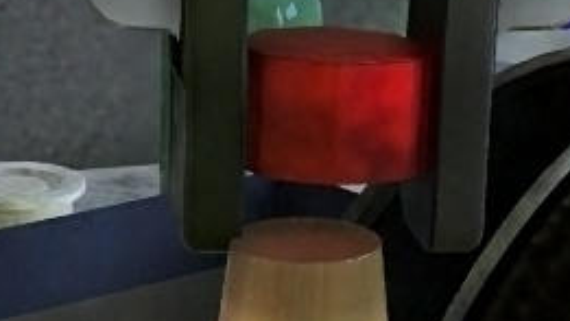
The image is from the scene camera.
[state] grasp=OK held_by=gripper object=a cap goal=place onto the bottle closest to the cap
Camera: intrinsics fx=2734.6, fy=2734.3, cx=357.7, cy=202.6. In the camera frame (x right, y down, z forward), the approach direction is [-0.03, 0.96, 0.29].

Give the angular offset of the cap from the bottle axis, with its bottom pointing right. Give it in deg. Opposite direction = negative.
-1

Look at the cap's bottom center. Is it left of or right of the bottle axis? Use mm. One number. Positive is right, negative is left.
+2.4

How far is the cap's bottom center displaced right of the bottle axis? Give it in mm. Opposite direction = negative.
+2.4

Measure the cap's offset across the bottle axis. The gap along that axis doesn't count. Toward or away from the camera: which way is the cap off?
Away from the camera

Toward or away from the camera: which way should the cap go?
Toward the camera

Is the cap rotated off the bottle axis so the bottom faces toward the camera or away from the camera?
toward

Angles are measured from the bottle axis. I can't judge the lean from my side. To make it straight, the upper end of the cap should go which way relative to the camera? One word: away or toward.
toward
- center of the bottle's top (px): (306, 238)
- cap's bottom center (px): (327, 161)
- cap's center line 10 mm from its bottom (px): (331, 81)
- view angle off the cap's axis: 77 degrees
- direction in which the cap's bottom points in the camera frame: [-0.05, 0.97, 0.24]
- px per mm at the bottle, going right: 8.3
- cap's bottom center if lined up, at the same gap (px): (307, 182)
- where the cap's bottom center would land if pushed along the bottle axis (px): (326, 216)
